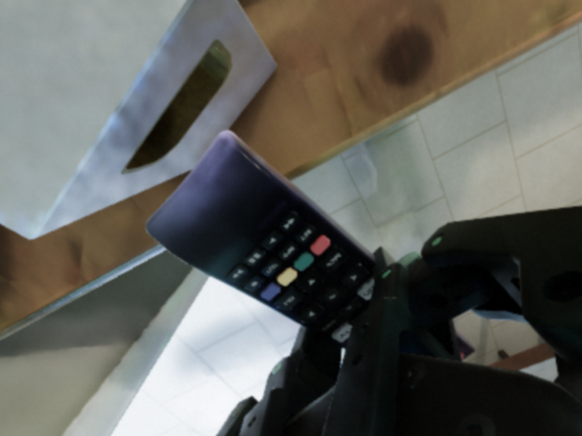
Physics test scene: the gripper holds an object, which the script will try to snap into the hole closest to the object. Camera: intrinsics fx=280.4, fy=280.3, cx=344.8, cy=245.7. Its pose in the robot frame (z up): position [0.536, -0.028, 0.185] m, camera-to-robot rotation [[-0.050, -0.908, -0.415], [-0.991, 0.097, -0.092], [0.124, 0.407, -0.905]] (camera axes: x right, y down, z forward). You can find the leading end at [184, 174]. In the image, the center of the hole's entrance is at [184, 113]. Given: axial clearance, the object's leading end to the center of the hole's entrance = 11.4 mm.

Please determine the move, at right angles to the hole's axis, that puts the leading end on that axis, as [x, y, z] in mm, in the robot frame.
[9.7, -10.7, -5.9]
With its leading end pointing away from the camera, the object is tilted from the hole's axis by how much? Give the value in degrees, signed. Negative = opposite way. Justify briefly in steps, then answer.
If it were straight, the object would be seen about 81° from end-on
It's seen about 90° from end-on
Its rear end leans 90 - 81 = 9° further from the camera, so its leading end points nearer to the camera
=> -9
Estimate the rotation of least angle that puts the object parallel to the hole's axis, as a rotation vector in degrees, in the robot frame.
[-7, 7, 2]
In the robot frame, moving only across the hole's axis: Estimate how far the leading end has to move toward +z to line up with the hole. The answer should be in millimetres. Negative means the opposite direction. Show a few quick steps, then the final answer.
Move toward the bottom of the picture ≈ -15.6 mm, along [-0.64, 0.70, 0.31]
Move further from the camera ≈ 1.2 mm, along [-0.21, 0.23, -0.95]
z: -15.6 × 0.31 + 1.2 × -0.95 = -6.0 mm
=> -6.0
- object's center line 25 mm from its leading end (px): [247, 220]
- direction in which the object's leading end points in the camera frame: [-0.65, -0.55, -0.52]
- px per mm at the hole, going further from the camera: 1.0
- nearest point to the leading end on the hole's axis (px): [215, 139]
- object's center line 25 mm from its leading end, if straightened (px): [247, 222]
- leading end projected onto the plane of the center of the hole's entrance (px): [150, 149]
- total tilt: 10 deg
